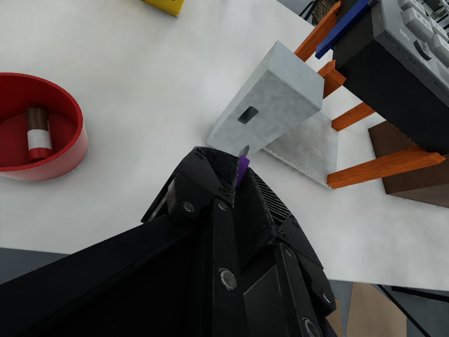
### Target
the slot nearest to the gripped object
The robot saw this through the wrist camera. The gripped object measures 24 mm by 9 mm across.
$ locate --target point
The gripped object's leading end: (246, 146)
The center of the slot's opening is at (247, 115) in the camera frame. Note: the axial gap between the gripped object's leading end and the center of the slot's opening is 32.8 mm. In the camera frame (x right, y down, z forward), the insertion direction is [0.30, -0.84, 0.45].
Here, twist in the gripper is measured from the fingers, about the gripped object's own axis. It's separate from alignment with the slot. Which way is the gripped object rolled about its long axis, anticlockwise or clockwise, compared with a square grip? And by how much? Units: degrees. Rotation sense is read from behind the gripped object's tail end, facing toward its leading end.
Clockwise, 3°

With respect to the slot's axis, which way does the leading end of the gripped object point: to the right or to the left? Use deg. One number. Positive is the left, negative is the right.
-6

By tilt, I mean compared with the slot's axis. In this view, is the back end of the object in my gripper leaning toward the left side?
Yes

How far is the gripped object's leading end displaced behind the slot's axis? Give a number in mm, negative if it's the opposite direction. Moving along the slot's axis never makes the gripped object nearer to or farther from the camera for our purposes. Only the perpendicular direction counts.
2.3
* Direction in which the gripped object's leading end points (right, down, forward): [0.39, -0.77, 0.50]
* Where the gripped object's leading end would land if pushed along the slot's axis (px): (254, 119)
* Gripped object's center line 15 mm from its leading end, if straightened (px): (241, 160)
